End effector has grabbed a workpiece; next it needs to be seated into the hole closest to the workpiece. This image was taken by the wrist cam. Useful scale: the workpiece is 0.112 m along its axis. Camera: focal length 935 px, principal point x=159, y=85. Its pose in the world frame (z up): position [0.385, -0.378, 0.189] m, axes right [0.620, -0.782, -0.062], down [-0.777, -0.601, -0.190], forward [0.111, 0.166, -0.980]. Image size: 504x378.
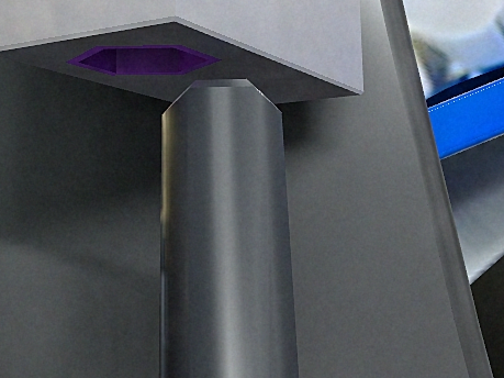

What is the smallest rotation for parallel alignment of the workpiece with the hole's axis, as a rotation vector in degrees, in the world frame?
[13, -16, -1]

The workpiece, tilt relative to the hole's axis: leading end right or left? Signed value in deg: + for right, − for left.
0

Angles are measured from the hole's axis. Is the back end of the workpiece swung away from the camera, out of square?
No

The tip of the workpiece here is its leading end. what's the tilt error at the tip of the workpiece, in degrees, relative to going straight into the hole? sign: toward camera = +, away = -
-21°

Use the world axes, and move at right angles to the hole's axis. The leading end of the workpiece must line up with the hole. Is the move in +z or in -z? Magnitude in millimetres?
-z, 8 mm

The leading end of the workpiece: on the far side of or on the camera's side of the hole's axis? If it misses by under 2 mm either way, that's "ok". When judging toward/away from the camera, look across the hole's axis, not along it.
camera's side

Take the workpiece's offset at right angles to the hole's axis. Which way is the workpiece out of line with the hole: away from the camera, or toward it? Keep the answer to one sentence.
It is out of line toward the camera.

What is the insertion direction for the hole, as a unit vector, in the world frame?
[0.78, 0.62, 0.00]

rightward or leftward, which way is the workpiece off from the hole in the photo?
rightward

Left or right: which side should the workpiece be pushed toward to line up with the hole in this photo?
left
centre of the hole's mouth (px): x=143, y=61
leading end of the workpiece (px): x=221, y=102
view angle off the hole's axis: 78°
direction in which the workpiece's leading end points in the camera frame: [0.01, -0.85, 0.53]
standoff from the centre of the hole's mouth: 8 mm
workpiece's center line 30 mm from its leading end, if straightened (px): x=224, y=317
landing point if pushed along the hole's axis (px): x=220, y=48
